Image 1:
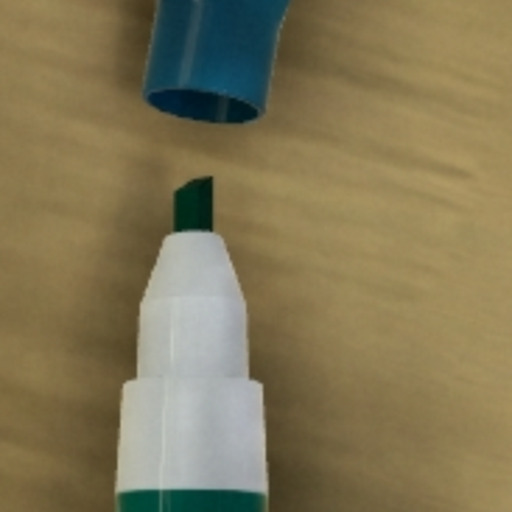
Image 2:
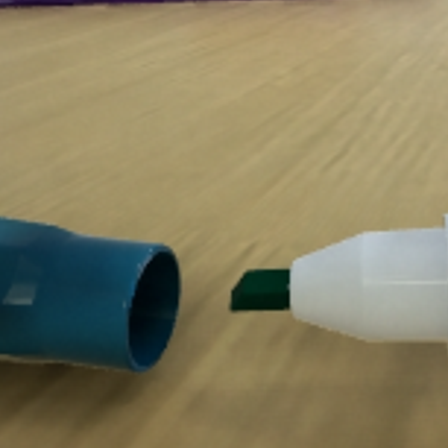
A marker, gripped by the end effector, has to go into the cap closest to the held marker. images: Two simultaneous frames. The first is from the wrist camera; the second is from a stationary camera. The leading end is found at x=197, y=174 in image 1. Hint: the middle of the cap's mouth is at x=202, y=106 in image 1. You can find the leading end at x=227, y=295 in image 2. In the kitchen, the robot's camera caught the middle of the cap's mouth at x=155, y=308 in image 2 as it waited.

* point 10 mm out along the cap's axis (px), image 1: x=188, y=191
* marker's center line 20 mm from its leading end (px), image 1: x=195, y=347
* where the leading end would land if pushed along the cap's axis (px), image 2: x=155, y=286
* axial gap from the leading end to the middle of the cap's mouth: 8 mm
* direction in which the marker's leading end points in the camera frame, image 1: [0.02, -1.00, 0.06]

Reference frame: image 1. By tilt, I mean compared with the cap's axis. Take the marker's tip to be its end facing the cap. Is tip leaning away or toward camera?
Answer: away
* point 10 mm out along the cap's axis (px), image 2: x=240, y=318
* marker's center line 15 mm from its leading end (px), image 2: x=361, y=290

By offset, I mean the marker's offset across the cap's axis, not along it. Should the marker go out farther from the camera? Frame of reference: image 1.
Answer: Yes

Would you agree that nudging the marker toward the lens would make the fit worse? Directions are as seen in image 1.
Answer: Yes
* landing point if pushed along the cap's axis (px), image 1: x=210, y=101

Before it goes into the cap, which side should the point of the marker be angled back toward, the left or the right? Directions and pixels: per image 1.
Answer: It should be angled back toward the right.

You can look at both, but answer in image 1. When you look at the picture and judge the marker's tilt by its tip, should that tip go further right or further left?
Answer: The tip should go further right.

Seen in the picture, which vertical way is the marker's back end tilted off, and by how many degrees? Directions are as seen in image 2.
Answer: Up, 9°

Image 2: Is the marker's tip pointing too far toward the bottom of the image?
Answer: Yes
